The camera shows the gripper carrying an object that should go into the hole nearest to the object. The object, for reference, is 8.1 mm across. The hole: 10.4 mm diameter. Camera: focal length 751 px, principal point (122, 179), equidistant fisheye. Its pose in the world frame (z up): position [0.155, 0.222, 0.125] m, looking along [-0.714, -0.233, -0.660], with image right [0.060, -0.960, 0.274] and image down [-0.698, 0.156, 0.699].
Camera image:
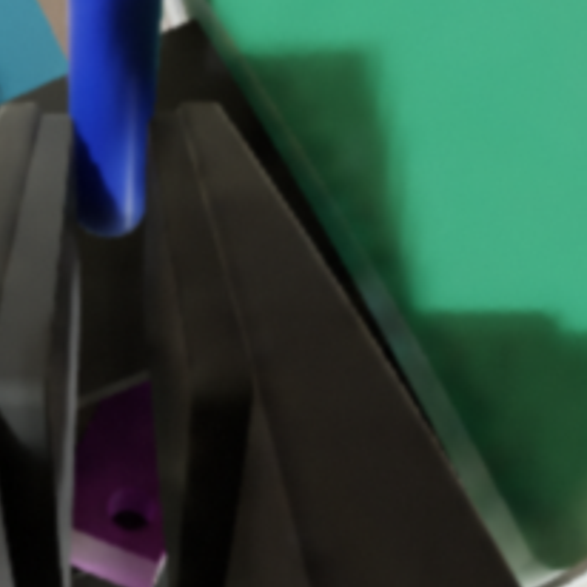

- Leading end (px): (107, 217)
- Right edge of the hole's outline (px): (154, 510)
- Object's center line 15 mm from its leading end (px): (111, 113)
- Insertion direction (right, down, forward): [-0.04, 0.69, 0.72]
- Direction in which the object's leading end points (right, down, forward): [-0.04, 0.70, 0.72]
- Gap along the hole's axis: 102.8 mm
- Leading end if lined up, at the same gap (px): (173, 202)
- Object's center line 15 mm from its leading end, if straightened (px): (111, 114)
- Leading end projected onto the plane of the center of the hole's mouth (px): (98, 518)
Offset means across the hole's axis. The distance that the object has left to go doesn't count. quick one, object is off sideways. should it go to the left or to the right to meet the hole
to the right
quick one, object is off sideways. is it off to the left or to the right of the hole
to the left
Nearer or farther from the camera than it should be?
nearer
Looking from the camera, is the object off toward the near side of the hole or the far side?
Near side
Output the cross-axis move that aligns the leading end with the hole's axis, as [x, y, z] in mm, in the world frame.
[0.2, -7.7, -0.4]
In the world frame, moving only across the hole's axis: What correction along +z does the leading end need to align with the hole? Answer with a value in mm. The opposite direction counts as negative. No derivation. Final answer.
-0.4
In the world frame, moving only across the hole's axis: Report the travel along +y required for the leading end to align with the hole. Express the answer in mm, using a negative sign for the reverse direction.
-7.7
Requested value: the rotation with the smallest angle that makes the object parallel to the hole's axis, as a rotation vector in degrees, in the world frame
[0, 0, 0]
